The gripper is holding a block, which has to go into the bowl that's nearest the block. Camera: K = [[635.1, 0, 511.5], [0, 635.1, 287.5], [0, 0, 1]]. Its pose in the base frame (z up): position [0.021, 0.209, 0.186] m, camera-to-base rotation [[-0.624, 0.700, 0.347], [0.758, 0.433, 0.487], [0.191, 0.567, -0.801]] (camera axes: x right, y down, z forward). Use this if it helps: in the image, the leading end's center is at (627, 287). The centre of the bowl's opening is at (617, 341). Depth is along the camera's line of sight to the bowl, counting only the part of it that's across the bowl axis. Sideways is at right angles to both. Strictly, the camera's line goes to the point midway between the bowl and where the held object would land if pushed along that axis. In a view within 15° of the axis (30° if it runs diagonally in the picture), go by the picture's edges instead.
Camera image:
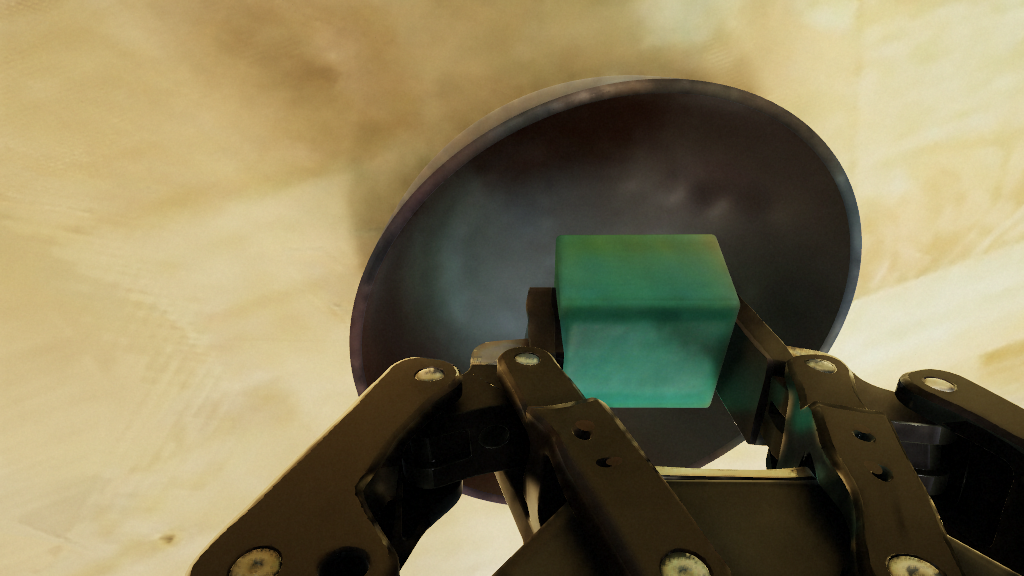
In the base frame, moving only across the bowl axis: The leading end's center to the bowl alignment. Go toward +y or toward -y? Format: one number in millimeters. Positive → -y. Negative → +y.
-28
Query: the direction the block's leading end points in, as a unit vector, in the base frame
[-0.21, 0.08, -0.97]
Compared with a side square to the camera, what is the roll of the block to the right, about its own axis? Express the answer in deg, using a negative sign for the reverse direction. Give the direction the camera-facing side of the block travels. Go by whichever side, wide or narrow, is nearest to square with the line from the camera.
14
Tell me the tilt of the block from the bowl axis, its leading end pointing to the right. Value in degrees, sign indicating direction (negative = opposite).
13
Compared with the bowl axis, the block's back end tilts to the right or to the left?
left
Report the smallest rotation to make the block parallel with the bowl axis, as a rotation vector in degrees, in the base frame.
[-5, -12, 0]
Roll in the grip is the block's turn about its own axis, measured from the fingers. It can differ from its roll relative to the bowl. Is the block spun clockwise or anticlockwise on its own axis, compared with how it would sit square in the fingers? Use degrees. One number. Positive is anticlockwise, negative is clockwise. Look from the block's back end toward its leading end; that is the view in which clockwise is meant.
2
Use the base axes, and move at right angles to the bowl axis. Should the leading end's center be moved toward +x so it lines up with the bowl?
yes
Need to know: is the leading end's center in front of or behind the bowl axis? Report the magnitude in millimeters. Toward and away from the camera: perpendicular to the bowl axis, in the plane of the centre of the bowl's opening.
in front, 35 mm
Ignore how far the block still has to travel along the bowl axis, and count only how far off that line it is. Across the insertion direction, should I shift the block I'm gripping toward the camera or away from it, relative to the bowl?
I should shift it away from the camera.
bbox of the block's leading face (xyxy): [551, 231, 716, 336]
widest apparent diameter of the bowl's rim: 517 px
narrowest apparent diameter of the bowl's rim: 377 px
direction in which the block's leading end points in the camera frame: [0.01, -0.67, 0.75]
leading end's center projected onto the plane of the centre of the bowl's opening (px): (606, 251)
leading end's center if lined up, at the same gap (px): (637, 380)
